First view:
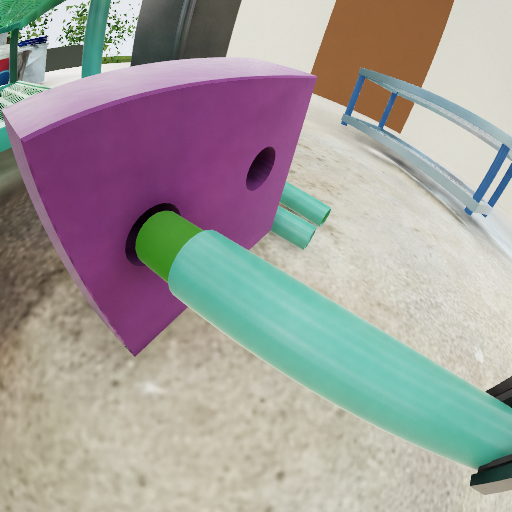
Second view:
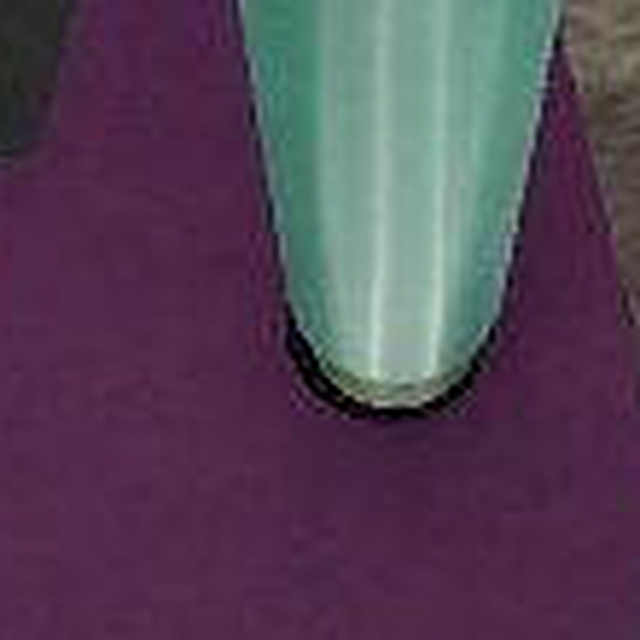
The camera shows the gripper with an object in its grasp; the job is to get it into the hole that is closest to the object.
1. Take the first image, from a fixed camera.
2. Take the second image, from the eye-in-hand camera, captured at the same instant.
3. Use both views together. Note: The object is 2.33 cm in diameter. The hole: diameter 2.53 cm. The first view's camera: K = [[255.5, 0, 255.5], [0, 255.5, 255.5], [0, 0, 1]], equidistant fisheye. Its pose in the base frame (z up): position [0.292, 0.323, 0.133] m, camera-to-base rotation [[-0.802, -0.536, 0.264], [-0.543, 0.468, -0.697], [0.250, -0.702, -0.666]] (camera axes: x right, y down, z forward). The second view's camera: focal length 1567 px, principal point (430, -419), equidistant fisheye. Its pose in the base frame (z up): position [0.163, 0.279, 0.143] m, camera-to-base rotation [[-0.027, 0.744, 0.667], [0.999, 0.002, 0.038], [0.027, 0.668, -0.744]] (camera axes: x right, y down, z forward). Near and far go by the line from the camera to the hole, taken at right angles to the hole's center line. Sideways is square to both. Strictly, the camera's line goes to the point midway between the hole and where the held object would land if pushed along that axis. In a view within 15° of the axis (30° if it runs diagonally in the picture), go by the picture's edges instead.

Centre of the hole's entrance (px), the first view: (154, 235)
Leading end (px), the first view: (157, 236)
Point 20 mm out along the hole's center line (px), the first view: (194, 267)
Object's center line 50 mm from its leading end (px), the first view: (284, 322)
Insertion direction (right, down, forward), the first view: [-0.80, -0.54, 0.26]
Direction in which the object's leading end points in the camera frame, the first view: [-0.82, -0.49, 0.30]
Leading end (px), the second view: (394, 331)
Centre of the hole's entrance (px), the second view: (388, 325)
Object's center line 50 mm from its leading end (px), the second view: (396, 174)
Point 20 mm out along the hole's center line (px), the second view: (389, 263)
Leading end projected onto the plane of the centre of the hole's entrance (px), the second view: (394, 338)
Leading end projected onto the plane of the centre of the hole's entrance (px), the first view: (153, 232)
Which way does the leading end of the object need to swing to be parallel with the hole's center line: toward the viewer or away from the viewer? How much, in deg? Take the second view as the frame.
Toward, 4°
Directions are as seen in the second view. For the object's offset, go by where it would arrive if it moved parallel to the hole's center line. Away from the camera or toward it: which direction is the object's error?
Toward the camera.
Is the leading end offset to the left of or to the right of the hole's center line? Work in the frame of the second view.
Right
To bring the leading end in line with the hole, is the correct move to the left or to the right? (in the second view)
Left
